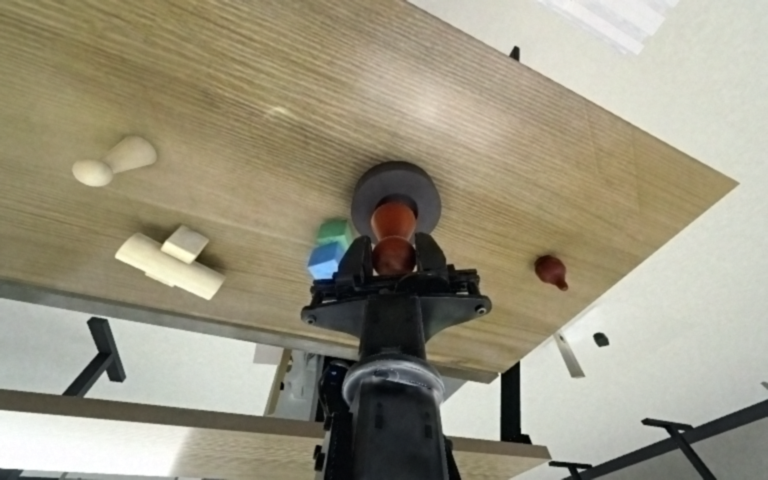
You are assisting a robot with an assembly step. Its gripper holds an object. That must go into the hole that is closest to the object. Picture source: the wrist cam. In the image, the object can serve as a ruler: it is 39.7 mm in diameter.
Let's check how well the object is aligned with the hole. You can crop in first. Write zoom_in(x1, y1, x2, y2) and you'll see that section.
zoom_in(330, 150, 480, 300)
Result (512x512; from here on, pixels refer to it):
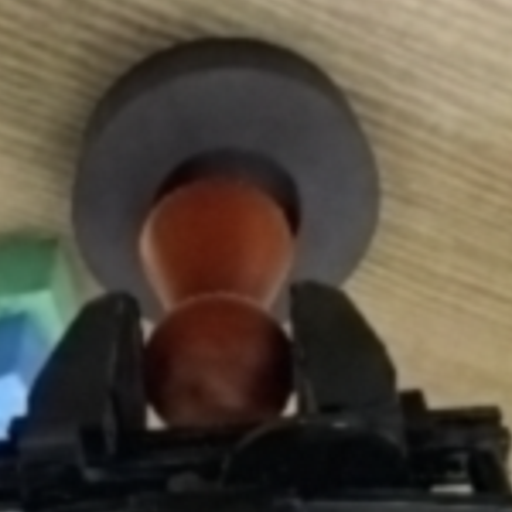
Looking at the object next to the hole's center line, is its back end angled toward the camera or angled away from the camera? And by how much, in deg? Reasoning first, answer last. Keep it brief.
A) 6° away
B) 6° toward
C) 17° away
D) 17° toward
Leading end at (216, 247)
50 mm back along its center line: (218, 352)
If it were straight, that would be at (231, 371)
The difference has a component of 19.3 px toward the camera
At about 3.54 px/mm, that's 19.3 / 3.54 = 5.5 mm
Its back end leans asin(5.5 / 50) = 6° that way, so its leading end points away from the camera
=> B
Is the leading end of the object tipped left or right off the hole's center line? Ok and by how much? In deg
right, 3°
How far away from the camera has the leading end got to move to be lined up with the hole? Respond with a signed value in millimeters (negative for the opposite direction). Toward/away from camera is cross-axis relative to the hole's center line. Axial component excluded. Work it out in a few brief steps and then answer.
Leading end at (216, 247), hole at (226, 216)
Gap along the axis ≈ 20.5 mm
Pushed straight in, it lands at (211, 208)
Its miss has a component of 10.1 px toward the camera
Scale that way ≈ 3.07 px/mm
Offset = 10.1 / 3.07 = 3.3 mm
=> +3.3
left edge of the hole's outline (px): (152, 226)
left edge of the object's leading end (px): (141, 256)
